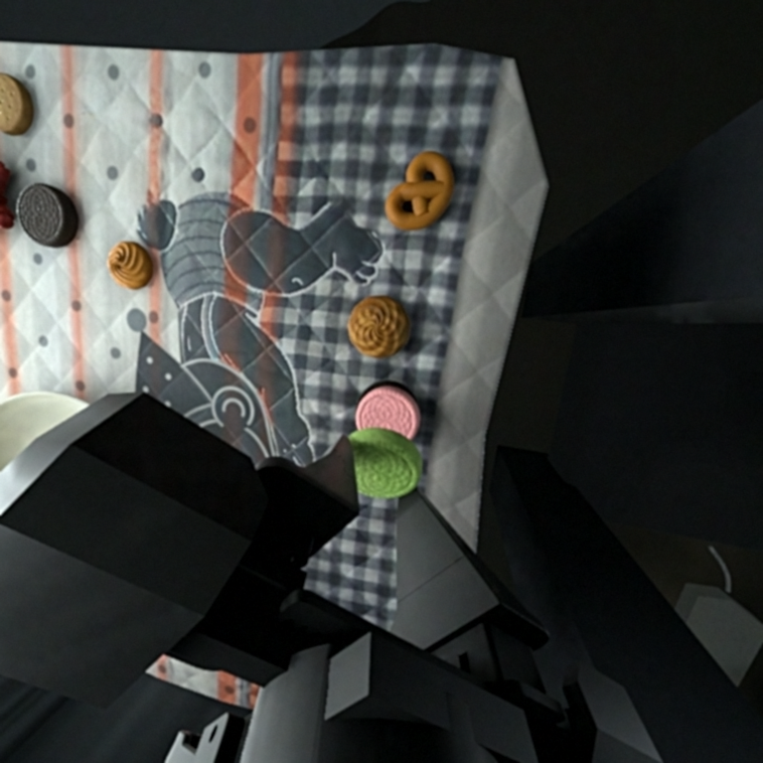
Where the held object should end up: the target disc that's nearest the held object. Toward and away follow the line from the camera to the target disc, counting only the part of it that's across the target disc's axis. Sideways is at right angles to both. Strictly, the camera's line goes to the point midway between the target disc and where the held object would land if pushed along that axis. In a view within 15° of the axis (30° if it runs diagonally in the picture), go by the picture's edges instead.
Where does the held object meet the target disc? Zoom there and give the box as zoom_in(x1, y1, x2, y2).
zoom_in(320, 350, 480, 510)
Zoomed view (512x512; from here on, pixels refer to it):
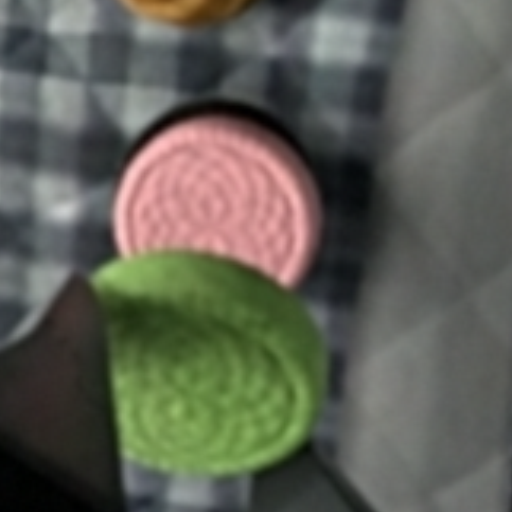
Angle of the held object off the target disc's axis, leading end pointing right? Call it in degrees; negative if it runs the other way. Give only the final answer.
-11
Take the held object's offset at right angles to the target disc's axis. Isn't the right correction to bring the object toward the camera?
Yes
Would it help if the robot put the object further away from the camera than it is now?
No
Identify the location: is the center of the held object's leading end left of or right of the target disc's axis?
Right
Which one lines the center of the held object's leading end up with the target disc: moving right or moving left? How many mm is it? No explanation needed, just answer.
Left, 6.9 mm
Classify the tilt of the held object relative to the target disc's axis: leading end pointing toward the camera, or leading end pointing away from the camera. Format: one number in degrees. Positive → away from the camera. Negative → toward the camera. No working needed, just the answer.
-22
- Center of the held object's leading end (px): (195, 343)
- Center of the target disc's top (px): (213, 228)
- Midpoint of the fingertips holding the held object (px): (190, 376)
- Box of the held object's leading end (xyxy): [68, 245, 326, 430]
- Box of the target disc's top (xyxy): [116, 129, 312, 323]
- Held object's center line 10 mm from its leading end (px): (185, 393)
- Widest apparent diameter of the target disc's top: 200 px
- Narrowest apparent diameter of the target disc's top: 188 px
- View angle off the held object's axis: 48 deg
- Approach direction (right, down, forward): [0.18, -0.16, 0.97]
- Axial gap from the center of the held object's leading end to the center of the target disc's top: 38.3 mm
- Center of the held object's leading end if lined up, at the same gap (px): (172, 295)
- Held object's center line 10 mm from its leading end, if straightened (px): (183, 369)
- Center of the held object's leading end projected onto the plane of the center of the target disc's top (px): (232, 267)
